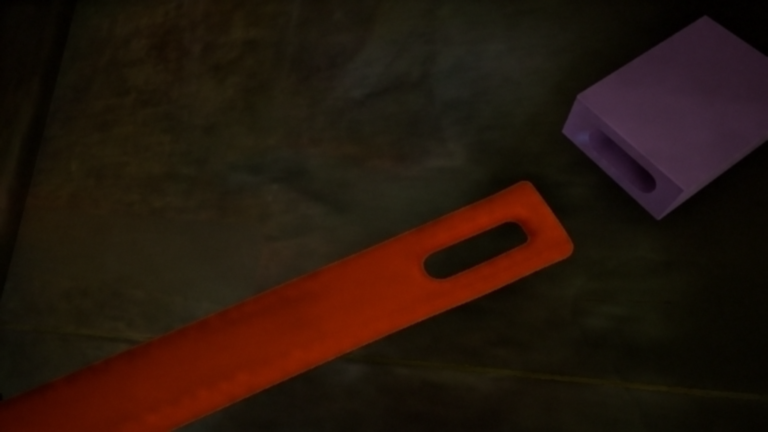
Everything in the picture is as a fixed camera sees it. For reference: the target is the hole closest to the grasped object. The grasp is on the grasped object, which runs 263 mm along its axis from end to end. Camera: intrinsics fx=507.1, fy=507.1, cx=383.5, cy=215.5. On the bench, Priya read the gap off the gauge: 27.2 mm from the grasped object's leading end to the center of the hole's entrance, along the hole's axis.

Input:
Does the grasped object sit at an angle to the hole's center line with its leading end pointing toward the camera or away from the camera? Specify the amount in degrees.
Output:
3° toward
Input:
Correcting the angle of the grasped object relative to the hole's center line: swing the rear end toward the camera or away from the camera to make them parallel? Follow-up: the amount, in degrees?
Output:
3° toward
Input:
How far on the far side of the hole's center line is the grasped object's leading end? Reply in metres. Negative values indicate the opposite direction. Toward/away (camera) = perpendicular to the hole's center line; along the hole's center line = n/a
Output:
-0.0046
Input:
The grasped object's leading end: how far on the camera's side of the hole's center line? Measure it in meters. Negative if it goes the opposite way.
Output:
0.0046
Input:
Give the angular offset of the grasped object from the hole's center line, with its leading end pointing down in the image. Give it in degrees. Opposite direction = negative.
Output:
10
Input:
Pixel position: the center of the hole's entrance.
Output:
[620, 160]
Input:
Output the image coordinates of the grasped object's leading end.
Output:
[551, 214]
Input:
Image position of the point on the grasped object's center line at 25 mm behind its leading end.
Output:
[456, 255]
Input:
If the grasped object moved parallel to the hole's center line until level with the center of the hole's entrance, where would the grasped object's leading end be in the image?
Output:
[633, 158]
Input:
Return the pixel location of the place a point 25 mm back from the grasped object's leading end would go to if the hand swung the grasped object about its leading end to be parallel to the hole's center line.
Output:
[468, 271]
